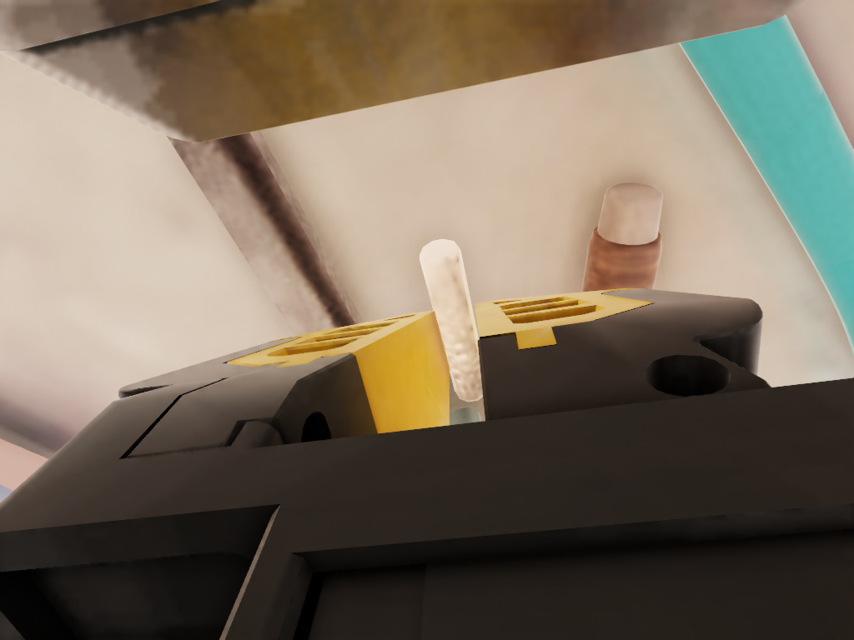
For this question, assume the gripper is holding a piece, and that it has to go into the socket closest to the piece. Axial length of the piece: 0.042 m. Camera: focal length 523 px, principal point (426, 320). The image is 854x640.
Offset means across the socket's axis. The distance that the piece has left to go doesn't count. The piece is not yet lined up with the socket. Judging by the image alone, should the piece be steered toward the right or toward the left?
Toward the left

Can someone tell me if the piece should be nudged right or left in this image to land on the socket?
It should be nudged left.

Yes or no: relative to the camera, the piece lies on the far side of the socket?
No

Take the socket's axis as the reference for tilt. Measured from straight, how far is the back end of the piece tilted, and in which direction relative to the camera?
7°, toward the camera

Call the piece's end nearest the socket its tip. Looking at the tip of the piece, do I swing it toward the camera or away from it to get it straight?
Toward
